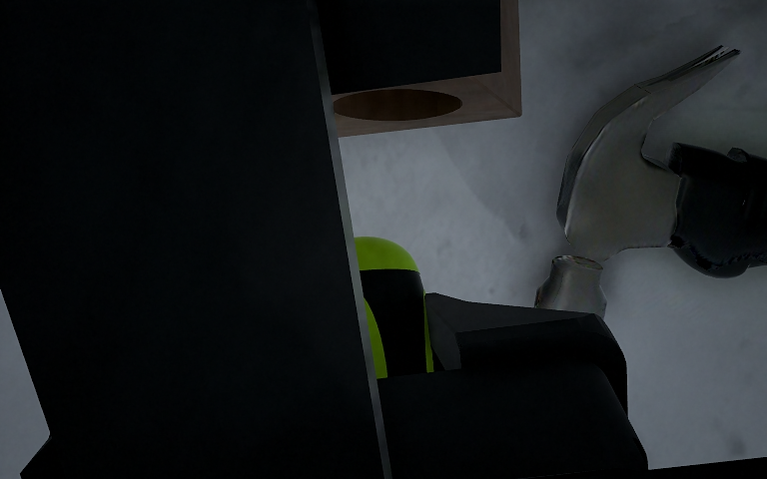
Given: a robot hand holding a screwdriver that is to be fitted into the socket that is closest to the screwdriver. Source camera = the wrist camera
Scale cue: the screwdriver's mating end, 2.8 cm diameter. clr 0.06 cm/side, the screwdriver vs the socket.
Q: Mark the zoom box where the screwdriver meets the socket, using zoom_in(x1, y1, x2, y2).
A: zoom_in(190, 0, 550, 360)
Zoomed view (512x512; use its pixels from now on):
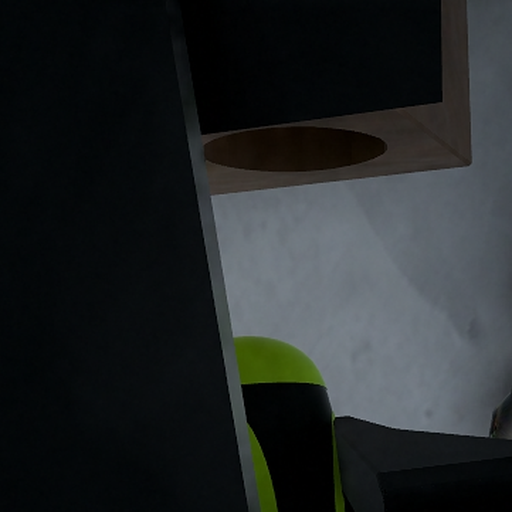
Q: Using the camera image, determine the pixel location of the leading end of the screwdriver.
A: (239, 338)
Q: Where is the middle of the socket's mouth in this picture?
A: (292, 151)
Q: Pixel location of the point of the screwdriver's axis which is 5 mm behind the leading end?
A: (242, 369)
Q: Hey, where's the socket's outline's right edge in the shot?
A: (387, 149)
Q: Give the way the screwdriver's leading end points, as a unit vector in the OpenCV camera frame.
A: [-0.10, -0.98, 0.20]
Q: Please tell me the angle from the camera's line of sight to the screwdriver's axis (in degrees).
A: 78°
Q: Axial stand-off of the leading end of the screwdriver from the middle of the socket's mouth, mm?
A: 29 mm
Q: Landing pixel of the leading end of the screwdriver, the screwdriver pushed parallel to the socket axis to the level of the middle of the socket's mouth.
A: (236, 158)
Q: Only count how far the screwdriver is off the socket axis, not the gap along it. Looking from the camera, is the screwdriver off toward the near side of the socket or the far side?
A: Far side
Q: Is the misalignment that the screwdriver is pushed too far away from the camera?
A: Yes
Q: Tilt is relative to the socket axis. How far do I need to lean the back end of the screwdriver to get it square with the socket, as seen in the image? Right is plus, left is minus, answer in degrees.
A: -4°
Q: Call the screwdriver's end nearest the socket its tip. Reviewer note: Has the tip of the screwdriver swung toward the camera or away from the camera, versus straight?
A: The tip has swung 8° away from the camera.
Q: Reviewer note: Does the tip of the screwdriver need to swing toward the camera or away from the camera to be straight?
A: The tip needs to swing 8° toward the camera.
